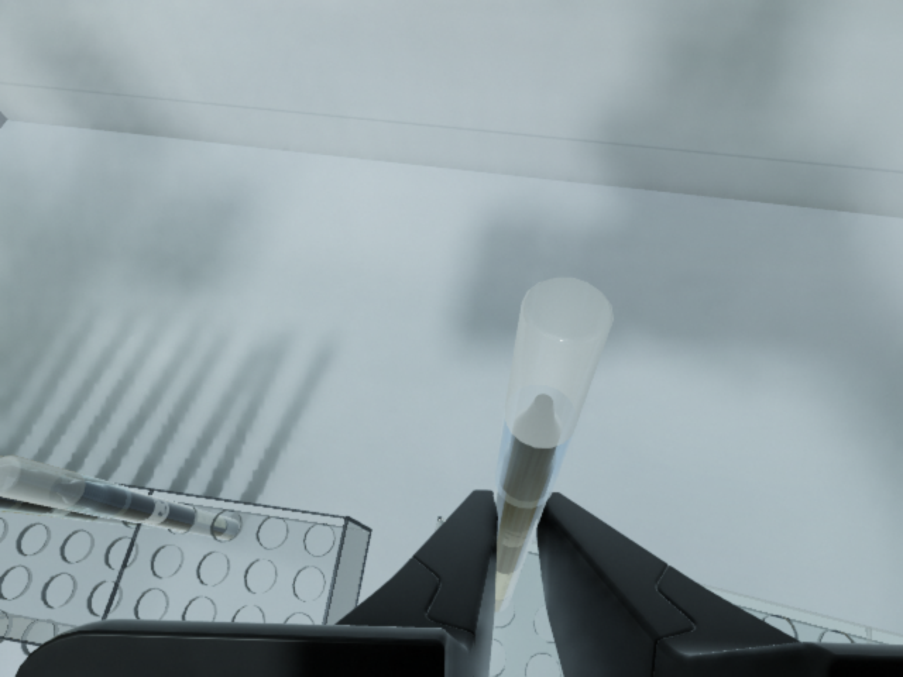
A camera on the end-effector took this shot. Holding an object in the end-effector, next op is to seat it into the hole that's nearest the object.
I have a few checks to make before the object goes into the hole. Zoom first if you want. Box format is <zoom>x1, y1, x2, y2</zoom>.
<zoom>430, 527, 580, 677</zoom>
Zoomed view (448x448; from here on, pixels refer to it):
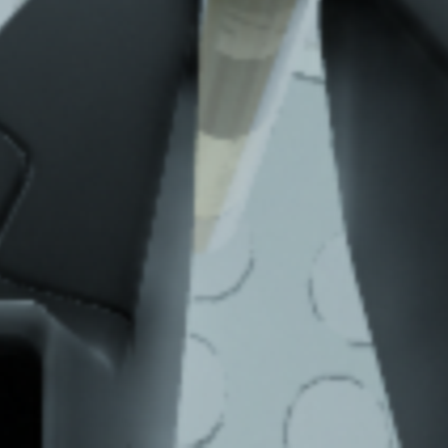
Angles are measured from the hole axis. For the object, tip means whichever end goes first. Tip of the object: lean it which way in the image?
Right
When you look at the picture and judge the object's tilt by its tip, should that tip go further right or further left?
The tip should go further right.
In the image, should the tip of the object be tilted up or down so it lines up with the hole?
up
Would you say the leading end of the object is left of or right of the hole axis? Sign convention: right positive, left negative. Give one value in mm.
-1
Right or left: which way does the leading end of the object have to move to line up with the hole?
Right
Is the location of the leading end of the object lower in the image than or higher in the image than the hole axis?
Higher
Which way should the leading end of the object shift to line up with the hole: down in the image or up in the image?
Down
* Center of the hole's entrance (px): (202,243)
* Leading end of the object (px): (194,202)
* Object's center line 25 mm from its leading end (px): (210,136)
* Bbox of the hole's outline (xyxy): [154, 188, 252, 298]
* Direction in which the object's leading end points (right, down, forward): [0.01, 0.61, 0.79]
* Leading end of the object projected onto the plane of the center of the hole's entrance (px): (193,200)
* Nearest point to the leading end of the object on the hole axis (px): (205,252)
